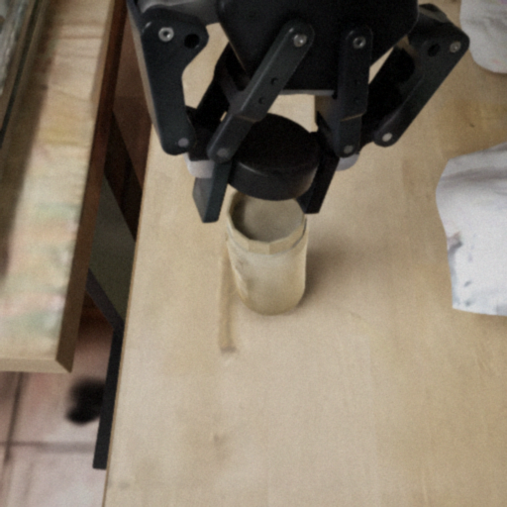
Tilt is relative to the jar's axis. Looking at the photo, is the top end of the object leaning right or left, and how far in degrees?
Right, 14°
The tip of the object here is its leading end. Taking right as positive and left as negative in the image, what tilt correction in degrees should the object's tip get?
14°
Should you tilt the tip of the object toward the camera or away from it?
away
